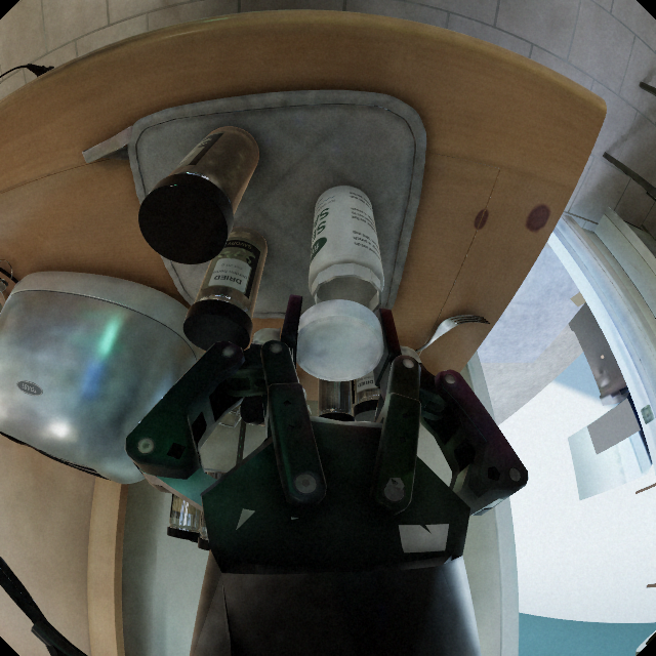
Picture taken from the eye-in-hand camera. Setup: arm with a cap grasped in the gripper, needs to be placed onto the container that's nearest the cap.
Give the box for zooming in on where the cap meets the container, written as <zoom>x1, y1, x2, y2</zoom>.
<zoom>250, 250, 420, 420</zoom>
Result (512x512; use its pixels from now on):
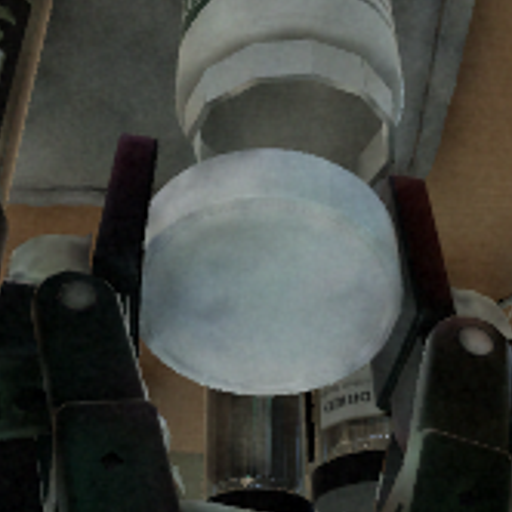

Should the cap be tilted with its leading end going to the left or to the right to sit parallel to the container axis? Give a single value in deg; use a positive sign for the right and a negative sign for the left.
0

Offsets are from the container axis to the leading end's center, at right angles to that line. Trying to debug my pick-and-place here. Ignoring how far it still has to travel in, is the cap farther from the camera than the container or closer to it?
Farther

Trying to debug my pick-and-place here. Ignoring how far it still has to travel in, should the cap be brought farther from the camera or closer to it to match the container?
Closer

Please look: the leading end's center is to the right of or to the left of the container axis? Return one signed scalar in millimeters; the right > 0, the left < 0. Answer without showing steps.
-4.6

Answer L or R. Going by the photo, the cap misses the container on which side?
L

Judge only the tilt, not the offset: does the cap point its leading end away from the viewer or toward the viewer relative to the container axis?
Away

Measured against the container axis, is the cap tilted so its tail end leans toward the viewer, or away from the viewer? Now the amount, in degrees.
13° toward

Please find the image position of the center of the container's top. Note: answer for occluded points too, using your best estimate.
(291, 151)

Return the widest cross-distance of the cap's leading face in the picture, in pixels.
260

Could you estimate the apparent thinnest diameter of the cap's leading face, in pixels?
197

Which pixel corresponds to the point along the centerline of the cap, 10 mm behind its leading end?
(266, 298)

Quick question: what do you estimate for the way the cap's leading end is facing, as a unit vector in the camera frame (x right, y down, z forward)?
[0.02, -0.64, 0.77]

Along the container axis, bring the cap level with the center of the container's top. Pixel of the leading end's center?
(264, 168)
